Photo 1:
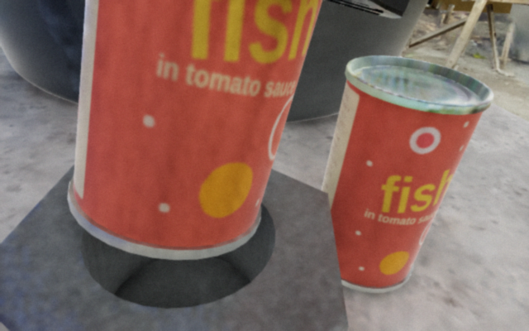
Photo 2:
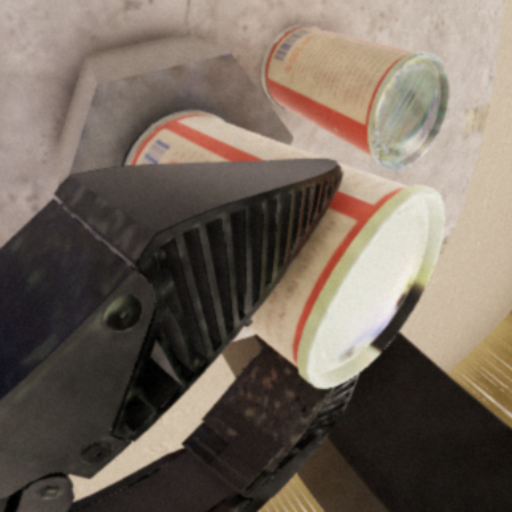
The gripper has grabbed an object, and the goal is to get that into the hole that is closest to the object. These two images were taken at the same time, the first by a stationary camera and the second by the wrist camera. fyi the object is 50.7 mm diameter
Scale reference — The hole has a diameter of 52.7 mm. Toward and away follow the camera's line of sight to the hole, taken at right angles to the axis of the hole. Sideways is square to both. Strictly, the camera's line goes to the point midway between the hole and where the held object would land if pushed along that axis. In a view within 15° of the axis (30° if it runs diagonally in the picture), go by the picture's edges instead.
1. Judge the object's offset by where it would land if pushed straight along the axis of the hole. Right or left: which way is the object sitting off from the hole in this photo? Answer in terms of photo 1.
left
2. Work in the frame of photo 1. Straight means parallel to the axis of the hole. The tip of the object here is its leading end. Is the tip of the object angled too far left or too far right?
Too far left
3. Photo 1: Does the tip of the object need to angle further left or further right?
Further right
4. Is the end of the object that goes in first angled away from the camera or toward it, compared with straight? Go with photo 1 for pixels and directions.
toward
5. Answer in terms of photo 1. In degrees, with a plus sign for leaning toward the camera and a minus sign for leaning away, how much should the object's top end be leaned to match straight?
+7°
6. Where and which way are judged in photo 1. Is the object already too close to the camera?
No
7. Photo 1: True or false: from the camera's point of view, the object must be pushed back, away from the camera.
False
